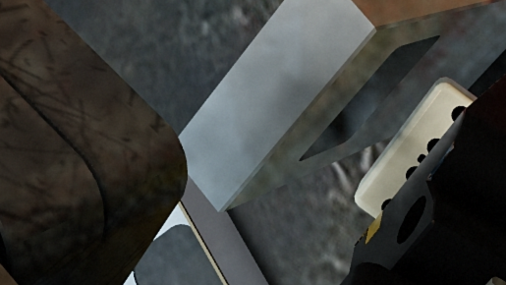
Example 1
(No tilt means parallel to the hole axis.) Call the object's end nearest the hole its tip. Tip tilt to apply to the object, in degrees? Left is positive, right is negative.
-13°
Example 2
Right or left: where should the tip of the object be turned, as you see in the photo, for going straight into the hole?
right
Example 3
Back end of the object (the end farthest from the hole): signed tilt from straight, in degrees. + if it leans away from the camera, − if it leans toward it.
14°
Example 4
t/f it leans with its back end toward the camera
false
